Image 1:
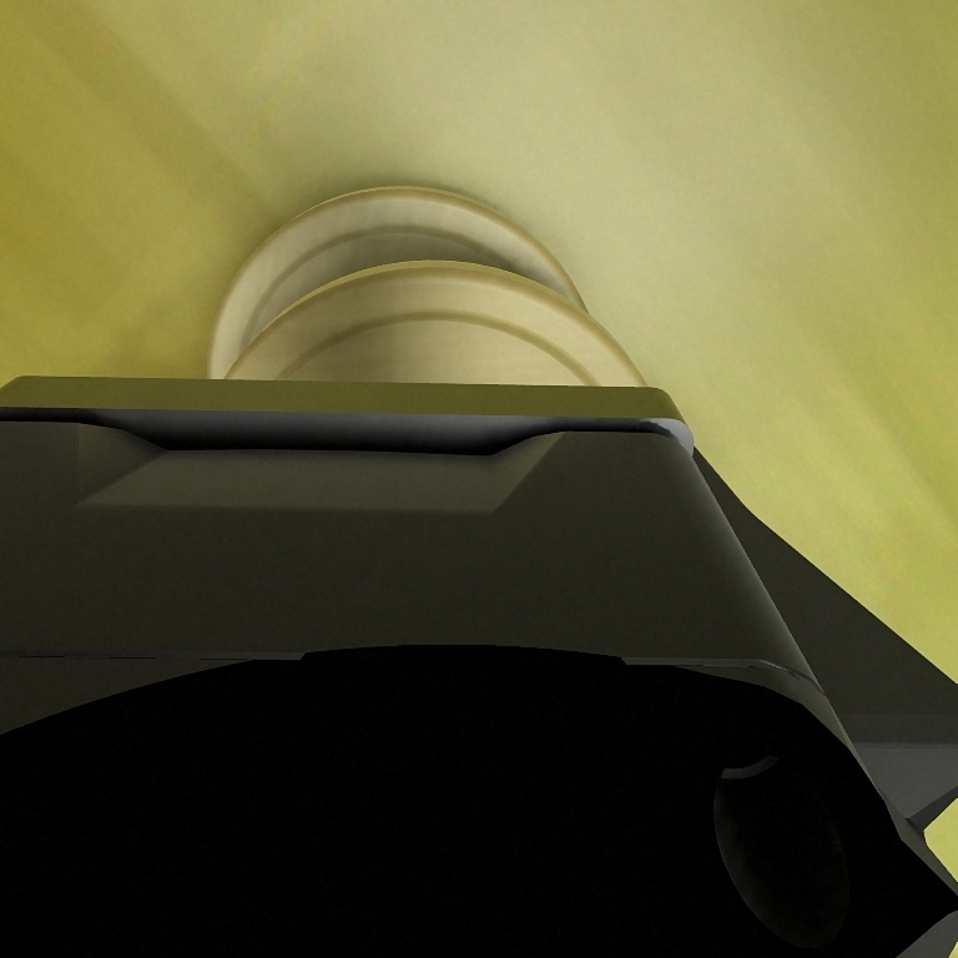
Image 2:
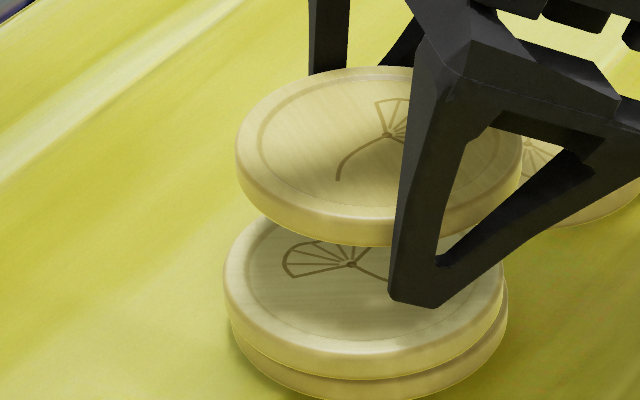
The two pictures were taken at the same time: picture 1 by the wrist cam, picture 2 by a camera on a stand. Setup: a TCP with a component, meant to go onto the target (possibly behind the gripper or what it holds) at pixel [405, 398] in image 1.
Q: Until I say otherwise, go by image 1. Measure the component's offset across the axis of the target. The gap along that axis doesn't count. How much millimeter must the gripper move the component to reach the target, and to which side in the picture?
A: 8.6 mm to the left
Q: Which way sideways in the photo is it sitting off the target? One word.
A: right
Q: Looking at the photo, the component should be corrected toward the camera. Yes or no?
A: Yes
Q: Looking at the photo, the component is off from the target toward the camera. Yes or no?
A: No
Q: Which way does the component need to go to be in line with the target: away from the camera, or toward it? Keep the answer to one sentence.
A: It needs to go toward the camera.
